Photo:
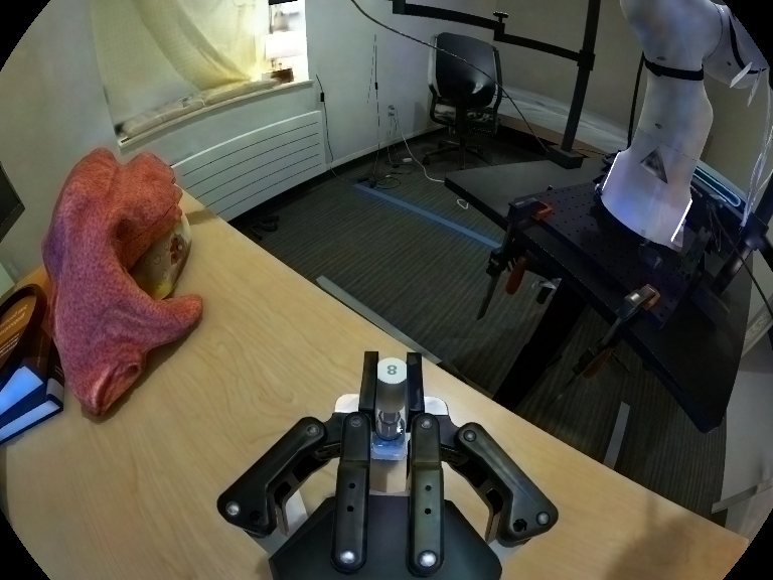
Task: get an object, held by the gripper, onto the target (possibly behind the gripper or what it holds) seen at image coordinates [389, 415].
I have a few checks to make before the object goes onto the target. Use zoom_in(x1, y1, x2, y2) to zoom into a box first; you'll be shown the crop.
zoom_in(330, 340, 440, 450)
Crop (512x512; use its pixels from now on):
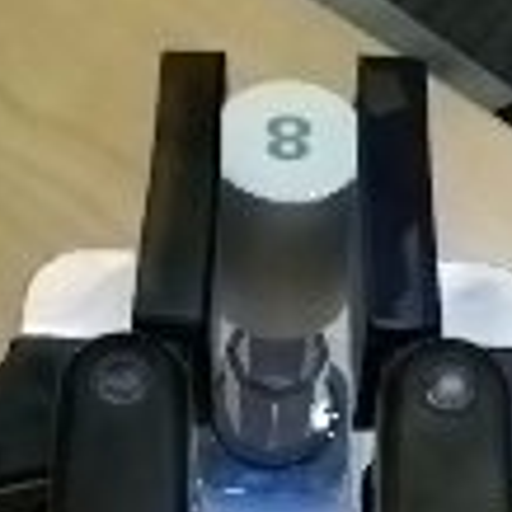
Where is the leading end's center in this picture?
(279, 279)
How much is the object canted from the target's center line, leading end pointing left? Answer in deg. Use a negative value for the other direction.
0
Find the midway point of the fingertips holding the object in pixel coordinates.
(290, 105)
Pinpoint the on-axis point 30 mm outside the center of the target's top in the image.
(283, 256)
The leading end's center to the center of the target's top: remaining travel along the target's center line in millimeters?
17.4 mm
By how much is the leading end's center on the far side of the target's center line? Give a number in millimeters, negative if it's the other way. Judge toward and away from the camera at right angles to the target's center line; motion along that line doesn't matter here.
2.7
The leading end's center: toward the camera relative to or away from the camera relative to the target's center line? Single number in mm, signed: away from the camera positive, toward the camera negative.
2.7
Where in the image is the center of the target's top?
(277, 350)
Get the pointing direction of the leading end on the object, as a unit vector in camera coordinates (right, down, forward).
[-0.03, 0.81, 0.59]
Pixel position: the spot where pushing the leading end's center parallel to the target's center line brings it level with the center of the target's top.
(276, 331)
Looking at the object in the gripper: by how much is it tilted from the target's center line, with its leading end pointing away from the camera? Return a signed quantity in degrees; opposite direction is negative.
-10
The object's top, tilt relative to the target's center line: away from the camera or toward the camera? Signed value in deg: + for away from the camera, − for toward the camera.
10
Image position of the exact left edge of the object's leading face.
(205, 274)
